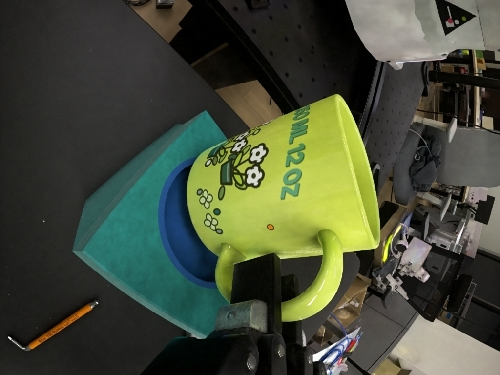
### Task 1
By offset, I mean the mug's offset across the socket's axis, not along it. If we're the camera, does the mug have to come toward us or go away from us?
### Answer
toward us

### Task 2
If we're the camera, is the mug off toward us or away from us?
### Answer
away from us

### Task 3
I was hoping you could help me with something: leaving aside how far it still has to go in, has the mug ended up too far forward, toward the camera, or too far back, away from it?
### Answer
back

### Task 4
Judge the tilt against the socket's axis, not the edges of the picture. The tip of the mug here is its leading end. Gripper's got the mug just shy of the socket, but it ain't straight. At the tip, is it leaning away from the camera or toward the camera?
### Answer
Toward

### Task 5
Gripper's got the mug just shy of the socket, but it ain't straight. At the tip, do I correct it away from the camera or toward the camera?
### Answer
Away

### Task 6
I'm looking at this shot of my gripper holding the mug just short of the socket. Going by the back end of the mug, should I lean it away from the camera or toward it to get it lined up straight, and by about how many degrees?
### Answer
Toward the camera, 2°

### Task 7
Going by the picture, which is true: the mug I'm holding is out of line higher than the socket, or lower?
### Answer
higher

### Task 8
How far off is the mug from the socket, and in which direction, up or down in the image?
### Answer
10.4 mm up
